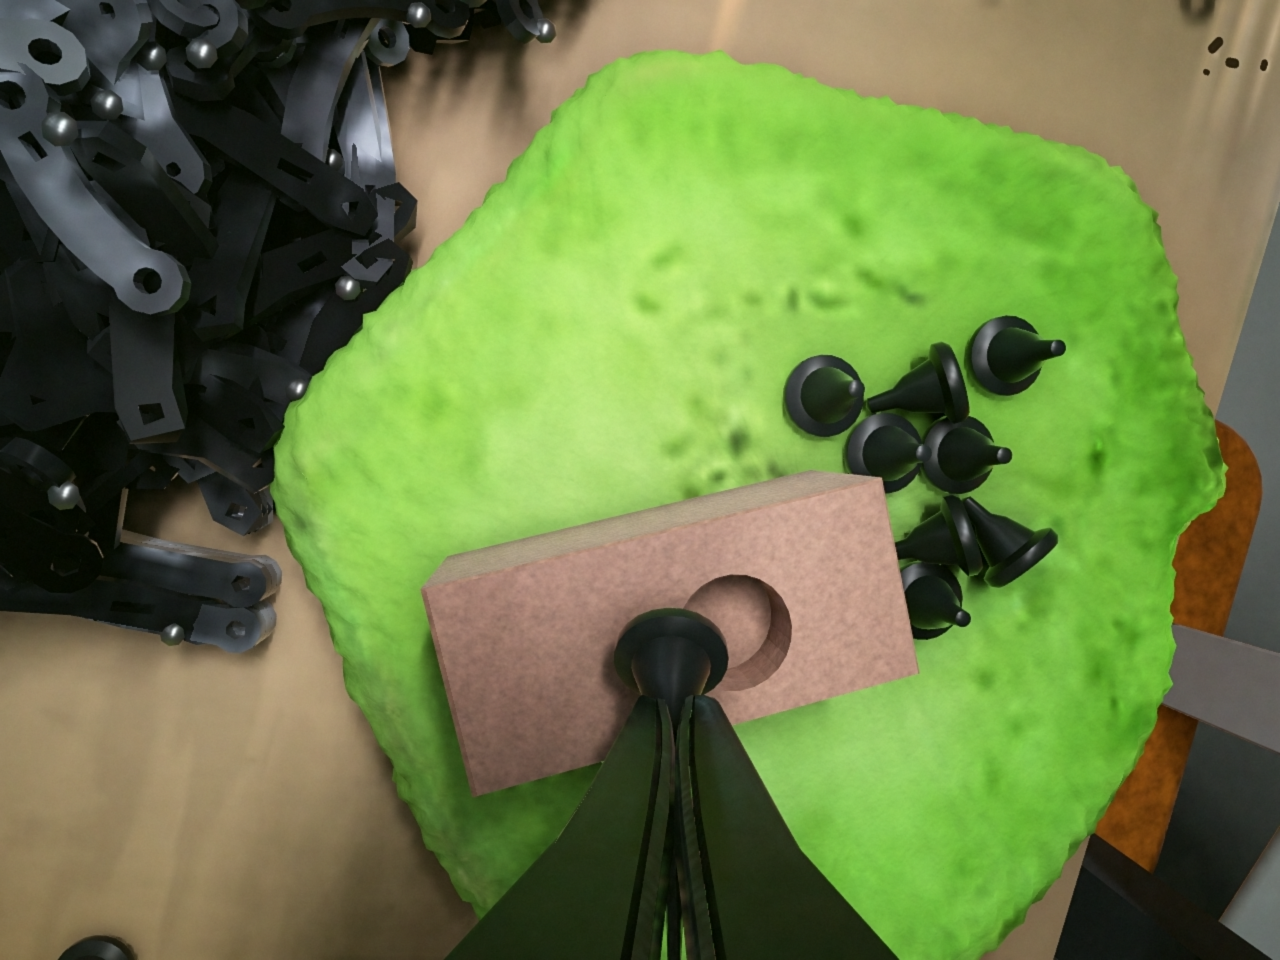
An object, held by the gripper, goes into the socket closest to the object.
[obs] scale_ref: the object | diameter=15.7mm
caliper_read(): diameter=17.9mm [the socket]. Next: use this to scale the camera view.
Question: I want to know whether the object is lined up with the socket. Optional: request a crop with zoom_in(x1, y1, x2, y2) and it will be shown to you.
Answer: zoom_in(450, 430, 890, 870)
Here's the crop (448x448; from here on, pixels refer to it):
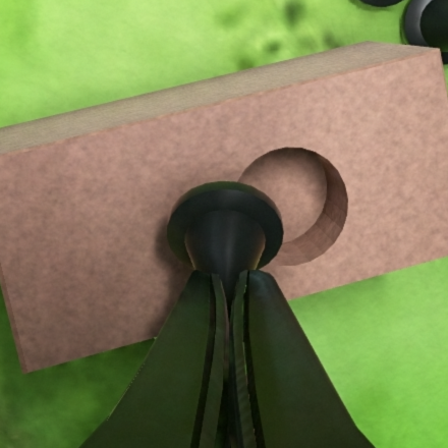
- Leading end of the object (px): [224, 221]
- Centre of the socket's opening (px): [290, 206]
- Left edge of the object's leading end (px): [167, 217]
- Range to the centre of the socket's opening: 11.4 cm
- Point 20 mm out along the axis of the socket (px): [332, 249]
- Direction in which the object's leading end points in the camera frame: [0.04, -0.49, 0.87]
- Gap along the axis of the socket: 7 mm
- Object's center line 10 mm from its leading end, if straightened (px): [239, 243]
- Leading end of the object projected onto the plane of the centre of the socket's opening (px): [217, 208]
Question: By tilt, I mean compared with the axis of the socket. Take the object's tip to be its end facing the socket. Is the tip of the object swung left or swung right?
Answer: It's swung right.
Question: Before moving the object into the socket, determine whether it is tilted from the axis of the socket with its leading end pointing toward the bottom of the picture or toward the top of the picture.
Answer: Up
